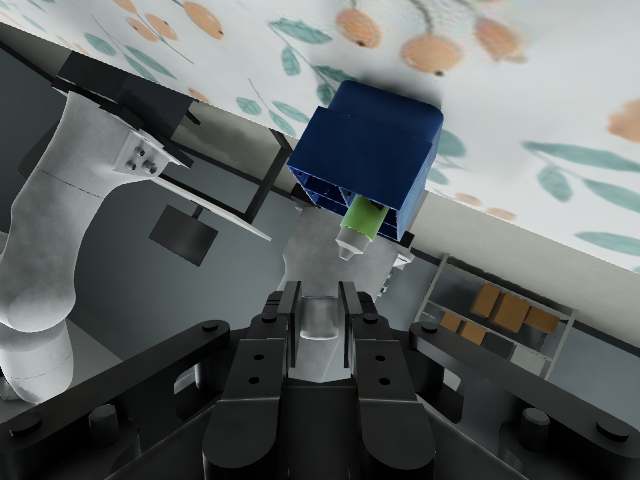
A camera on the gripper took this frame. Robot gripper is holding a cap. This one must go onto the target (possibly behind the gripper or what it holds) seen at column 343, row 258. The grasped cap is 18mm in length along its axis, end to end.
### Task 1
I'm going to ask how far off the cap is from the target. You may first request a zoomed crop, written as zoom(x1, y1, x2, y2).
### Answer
zoom(260, 250, 380, 370)
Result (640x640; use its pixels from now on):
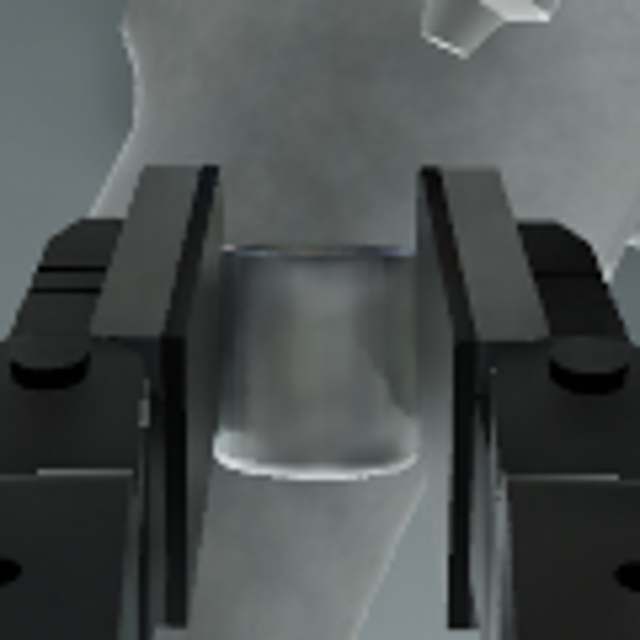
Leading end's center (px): x=318, y=248
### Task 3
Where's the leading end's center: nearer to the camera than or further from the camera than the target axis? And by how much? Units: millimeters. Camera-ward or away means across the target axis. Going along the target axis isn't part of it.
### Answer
Unclear from this view: probably between 9.0 mm nearer and 15.0 mm further. A closer look or another angle would help.
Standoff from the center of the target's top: 21.4 mm
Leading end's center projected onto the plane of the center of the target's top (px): x=428, y=33
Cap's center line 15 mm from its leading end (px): x=316, y=422
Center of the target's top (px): x=443, y=44
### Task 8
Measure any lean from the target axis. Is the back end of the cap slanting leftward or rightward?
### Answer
It slants rightward.
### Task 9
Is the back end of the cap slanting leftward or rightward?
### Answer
It slants rightward.
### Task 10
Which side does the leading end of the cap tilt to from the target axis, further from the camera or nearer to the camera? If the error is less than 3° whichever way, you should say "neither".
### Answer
neither
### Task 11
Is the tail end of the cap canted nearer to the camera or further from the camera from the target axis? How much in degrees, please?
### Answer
Further, 1.1°
